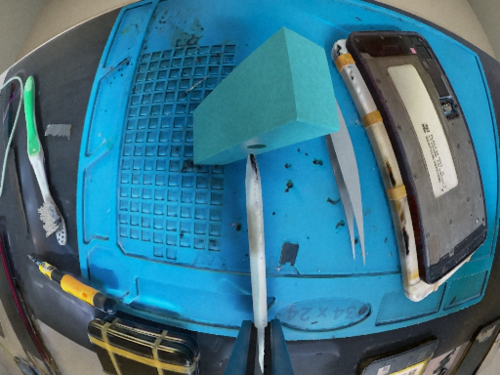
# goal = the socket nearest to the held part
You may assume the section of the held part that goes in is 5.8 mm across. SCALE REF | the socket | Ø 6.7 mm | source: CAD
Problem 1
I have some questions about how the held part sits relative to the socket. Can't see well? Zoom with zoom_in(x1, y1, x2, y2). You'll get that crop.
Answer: zoom_in(200, 120, 300, 220)
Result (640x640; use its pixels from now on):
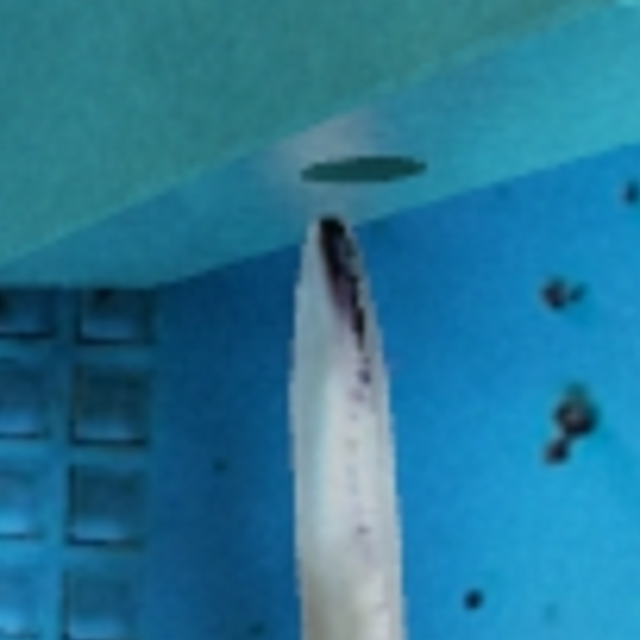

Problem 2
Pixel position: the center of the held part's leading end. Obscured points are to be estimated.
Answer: [329, 217]

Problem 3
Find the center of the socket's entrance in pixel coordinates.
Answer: [363, 170]

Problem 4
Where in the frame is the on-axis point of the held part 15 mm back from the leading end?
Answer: [343, 471]

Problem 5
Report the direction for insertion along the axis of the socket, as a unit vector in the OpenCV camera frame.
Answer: [-0.06, -1.00, 0.02]

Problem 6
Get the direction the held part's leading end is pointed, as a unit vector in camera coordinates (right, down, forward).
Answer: [-0.06, -0.99, -0.10]

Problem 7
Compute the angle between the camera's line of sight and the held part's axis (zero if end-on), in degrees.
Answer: 87°

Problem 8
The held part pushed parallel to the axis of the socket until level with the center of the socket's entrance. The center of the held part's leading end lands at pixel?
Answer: [328, 205]

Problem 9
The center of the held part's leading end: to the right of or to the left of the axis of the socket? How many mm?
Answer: Left, 2 mm

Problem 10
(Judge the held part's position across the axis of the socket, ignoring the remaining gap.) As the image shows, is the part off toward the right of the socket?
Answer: No

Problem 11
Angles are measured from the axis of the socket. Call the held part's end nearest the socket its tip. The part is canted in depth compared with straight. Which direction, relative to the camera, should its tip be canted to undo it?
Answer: Away from the camera

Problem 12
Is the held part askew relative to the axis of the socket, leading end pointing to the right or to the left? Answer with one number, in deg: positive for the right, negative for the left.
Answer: 0

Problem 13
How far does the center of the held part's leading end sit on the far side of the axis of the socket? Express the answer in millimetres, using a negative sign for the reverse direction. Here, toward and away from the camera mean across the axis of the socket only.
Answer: 9

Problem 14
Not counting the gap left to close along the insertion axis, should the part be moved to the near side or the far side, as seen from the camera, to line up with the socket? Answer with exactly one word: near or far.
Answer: near
